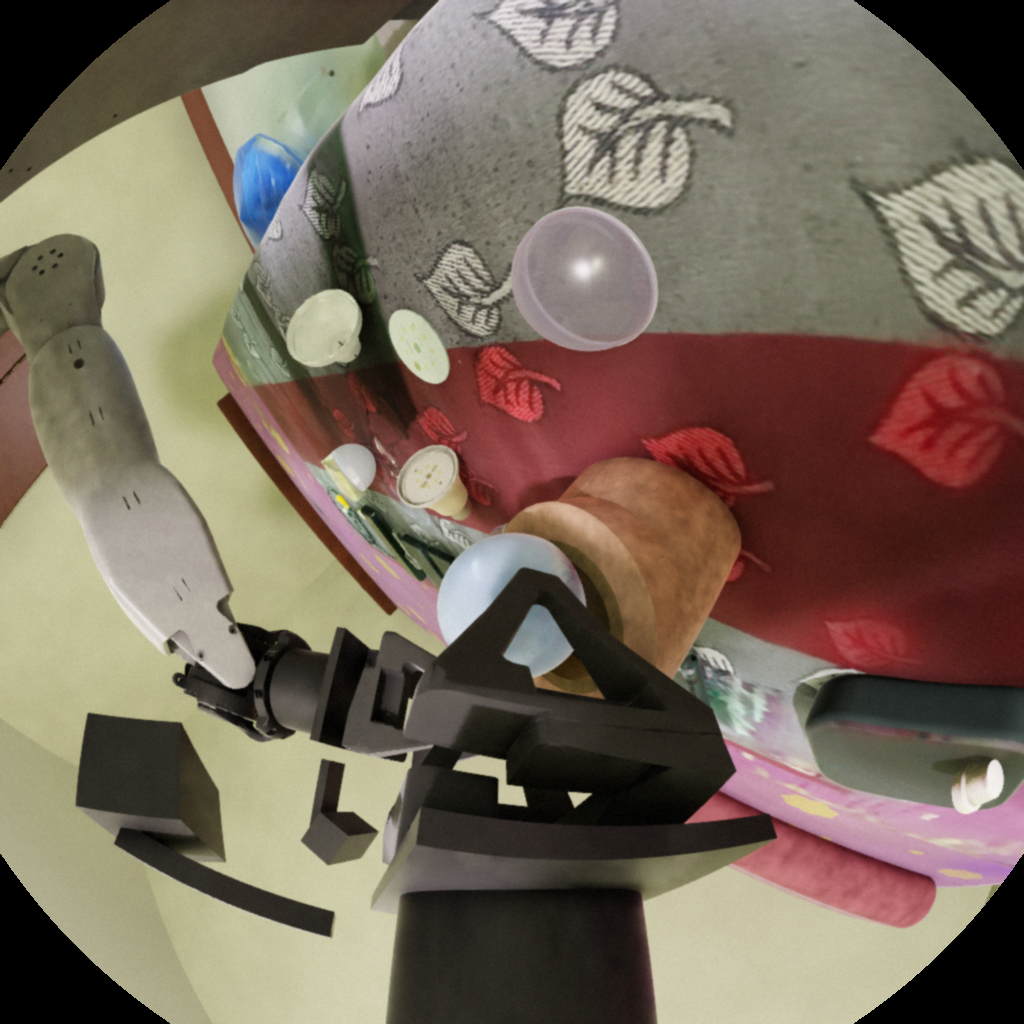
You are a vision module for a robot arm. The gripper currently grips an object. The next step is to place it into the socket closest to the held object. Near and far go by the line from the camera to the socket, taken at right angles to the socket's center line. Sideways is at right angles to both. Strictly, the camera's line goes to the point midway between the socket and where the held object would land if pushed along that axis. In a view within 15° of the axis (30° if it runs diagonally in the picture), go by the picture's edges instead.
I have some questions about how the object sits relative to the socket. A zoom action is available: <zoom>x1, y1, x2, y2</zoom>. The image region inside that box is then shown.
<zoom>370, 450, 690, 770</zoom>
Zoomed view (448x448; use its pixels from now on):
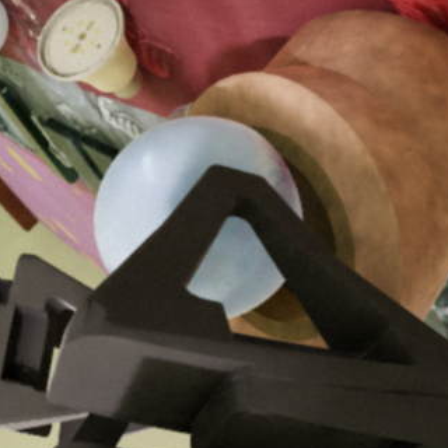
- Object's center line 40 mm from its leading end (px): (120, 243)
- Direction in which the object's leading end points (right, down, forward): [0.73, -0.08, 0.68]
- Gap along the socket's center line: 16.2 mm
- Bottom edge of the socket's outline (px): (294, 324)
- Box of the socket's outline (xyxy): [205, 147, 335, 322]
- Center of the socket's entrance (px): (263, 237)
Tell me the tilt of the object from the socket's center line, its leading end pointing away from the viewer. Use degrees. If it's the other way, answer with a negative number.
+6
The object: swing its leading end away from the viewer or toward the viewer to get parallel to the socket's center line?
Toward
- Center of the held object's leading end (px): (228, 210)
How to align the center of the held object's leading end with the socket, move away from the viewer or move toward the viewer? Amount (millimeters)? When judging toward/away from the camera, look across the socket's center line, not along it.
Away, 8.6 mm
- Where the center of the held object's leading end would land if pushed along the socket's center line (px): (267, 197)
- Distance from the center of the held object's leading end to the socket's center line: 14.7 mm
